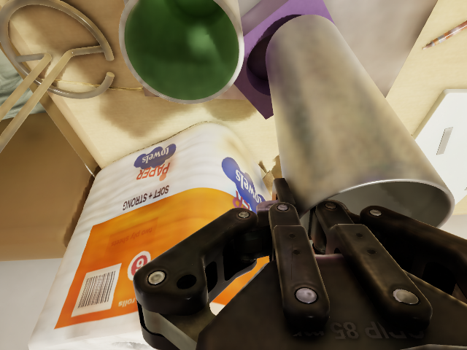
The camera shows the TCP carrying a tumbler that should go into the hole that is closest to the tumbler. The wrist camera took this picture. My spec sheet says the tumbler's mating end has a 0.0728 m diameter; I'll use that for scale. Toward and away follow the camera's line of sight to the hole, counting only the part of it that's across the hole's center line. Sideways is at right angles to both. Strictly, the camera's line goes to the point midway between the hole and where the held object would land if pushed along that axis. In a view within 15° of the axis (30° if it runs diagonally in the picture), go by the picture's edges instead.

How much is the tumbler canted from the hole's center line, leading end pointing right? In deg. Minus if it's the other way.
-0.3
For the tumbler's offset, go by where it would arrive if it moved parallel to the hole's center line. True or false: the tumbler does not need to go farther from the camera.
False
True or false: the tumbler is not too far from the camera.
True
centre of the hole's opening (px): (280, 67)
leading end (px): (302, 53)
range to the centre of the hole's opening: 33.3 cm
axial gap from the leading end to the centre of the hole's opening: 25 mm
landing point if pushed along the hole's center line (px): (298, 42)
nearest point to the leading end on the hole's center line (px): (283, 79)
